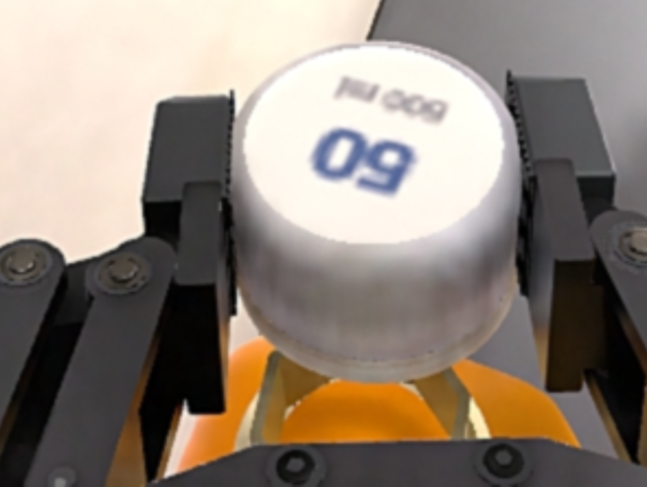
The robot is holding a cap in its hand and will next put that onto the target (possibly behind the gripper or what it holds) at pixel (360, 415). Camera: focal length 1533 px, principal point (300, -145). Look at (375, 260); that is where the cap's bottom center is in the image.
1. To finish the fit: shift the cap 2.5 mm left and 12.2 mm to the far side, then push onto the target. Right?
No. That move goes the wrong way. Tilt the cap's top 13 deg to the near side, pivoting on its bottom. Shift the cap 2.5 mm left and 12.2 mm to the near side. Then push it straight on.
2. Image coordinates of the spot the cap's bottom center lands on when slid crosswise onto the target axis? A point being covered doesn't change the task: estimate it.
(357, 365)
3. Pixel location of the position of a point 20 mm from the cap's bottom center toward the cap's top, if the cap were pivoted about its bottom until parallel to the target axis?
(373, 179)
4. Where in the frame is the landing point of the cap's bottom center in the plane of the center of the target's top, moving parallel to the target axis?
(377, 315)
